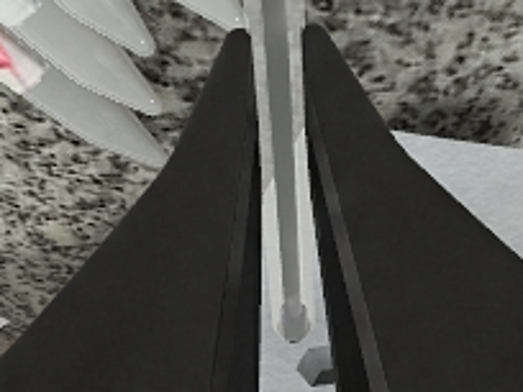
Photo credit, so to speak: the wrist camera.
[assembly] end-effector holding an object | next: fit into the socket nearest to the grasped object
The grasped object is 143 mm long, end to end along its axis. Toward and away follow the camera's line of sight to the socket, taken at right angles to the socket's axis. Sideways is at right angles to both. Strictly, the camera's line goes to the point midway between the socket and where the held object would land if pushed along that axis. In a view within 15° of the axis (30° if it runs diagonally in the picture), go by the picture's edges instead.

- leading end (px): (293, 331)
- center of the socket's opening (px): (322, 365)
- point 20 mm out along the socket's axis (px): (303, 330)
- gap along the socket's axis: 13.9 mm
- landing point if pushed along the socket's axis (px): (307, 355)
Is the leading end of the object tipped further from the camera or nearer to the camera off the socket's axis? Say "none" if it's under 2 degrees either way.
none
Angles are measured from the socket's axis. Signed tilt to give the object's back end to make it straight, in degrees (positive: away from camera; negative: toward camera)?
-2°
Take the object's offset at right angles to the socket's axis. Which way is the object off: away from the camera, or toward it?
away
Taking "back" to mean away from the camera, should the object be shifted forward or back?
forward
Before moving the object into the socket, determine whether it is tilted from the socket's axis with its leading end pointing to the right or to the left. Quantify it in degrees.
left, 12 degrees
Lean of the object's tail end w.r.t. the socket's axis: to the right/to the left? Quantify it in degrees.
right, 12 degrees
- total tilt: 13 degrees
